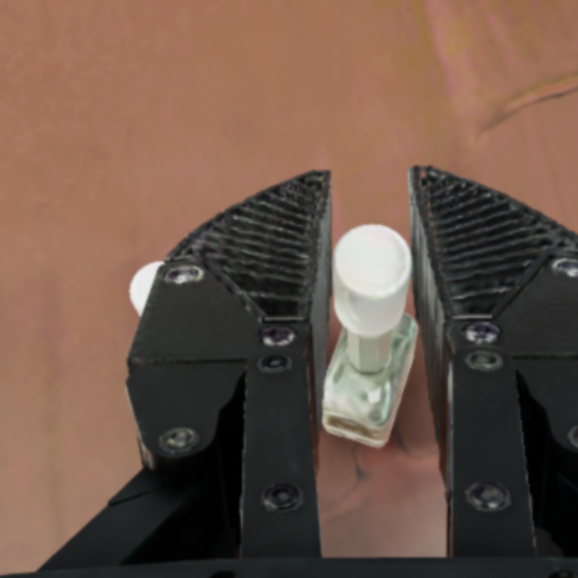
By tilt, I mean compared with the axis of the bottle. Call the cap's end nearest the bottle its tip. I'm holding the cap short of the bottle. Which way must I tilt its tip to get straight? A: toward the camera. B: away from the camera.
A
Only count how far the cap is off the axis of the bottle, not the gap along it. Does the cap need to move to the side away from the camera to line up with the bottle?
Yes
